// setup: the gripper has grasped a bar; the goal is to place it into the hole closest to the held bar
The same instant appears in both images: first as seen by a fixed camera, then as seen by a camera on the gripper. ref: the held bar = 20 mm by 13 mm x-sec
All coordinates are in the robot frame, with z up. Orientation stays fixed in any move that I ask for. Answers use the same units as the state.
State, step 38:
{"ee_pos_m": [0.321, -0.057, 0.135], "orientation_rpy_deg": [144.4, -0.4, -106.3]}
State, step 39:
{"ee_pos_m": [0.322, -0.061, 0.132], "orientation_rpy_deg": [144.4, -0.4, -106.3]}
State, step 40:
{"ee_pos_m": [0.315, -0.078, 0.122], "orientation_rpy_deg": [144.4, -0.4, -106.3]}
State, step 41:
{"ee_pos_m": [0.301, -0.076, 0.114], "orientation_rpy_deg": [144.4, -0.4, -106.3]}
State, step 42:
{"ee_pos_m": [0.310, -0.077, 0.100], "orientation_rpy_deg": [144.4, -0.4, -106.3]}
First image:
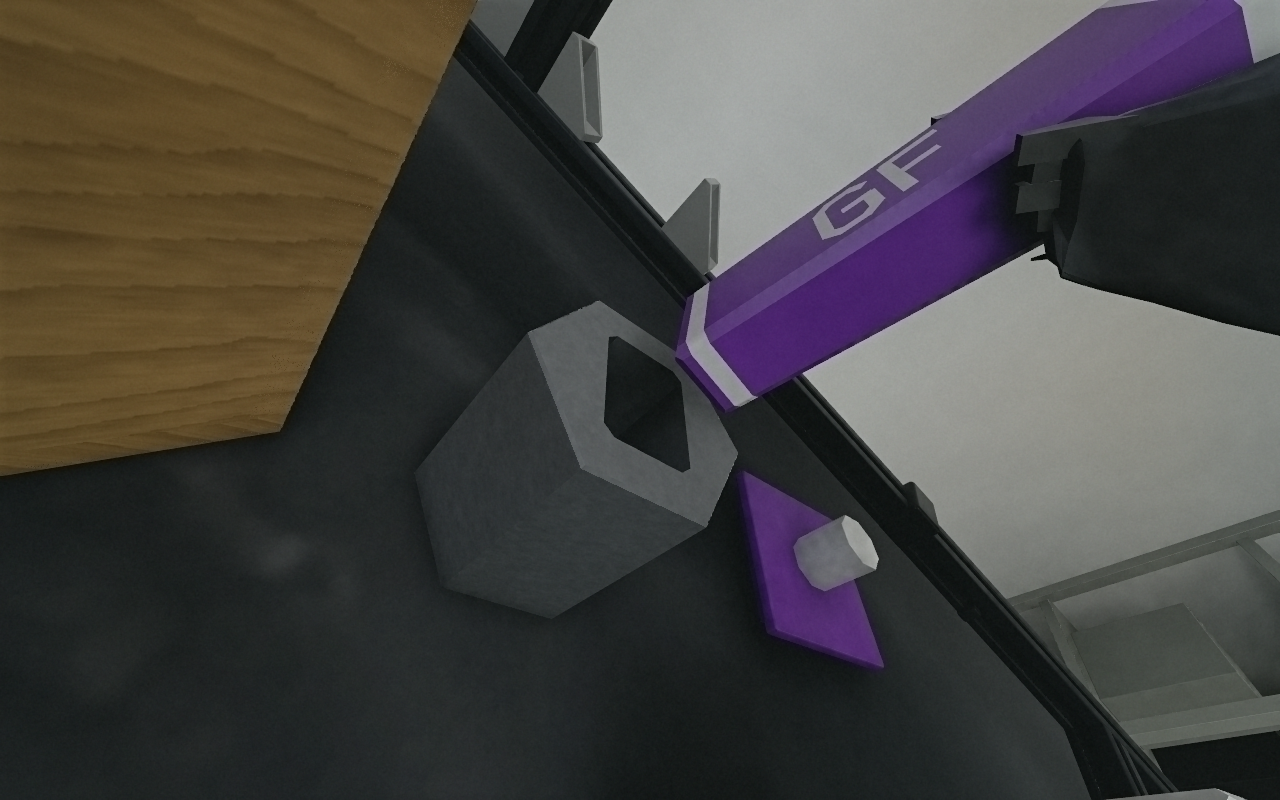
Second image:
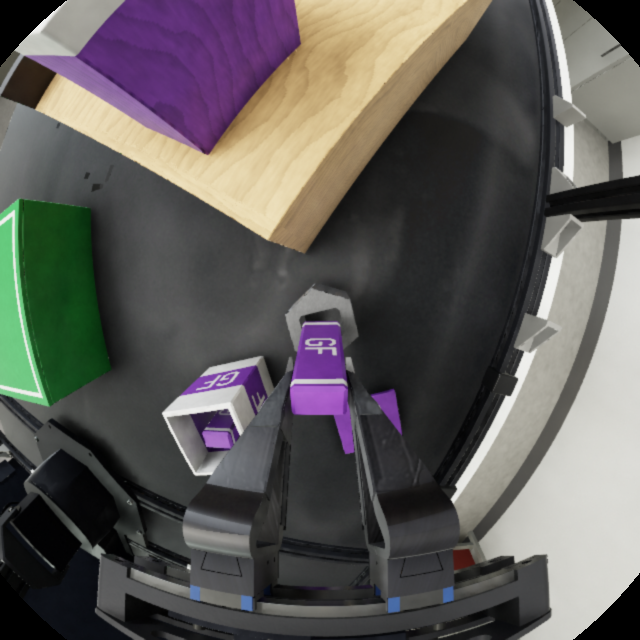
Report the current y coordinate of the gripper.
-0.077 m
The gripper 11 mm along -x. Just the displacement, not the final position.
[-0.011, 0.000, 0.000]
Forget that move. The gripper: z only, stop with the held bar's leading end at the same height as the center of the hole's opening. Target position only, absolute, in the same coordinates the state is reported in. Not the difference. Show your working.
Now at [0.310, -0.077, 0.100]
Move by [0.000, 0.000, -0.012]
x: 0.310 + 0.000 = 0.310
y: -0.077 + 0.000 = -0.077
z: 0.100 - 0.012 = 0.088
So: [0.310, -0.077, 0.088]
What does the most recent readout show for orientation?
[144.4, -0.4, -106.3]
